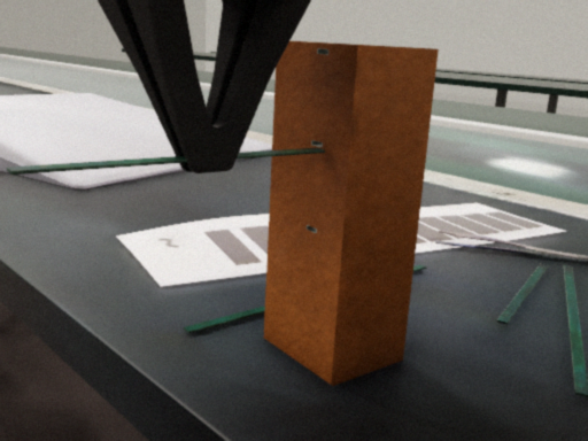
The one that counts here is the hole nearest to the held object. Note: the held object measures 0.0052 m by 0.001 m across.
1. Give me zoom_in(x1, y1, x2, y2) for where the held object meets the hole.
zoom_in(230, 90, 350, 210)
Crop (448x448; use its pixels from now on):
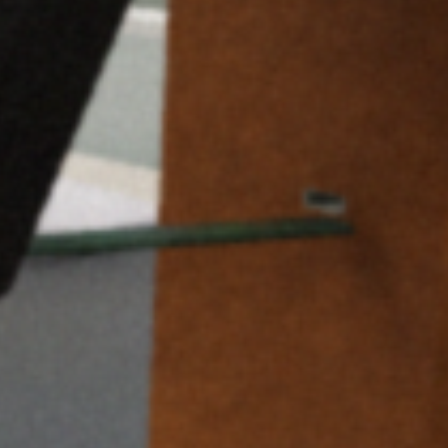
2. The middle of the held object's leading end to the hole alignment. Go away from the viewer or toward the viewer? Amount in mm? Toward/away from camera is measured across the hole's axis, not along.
away, 3 mm
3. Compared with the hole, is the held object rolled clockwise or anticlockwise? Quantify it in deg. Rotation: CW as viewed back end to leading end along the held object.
Hard to tell from this view: probably between 17° clockwise and 14° anticlockwise. A closer look or another angle would help.
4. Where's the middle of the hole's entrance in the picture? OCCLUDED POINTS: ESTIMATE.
[324, 201]
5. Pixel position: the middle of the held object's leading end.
[338, 225]
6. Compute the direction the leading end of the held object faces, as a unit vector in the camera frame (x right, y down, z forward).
[0.80, -0.12, 0.59]
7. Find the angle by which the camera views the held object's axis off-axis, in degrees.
51°
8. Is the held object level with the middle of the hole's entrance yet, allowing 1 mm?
yes
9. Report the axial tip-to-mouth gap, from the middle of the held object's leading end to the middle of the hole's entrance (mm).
1 mm
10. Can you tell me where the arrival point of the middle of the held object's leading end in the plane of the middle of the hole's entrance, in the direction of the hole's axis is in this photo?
[343, 224]
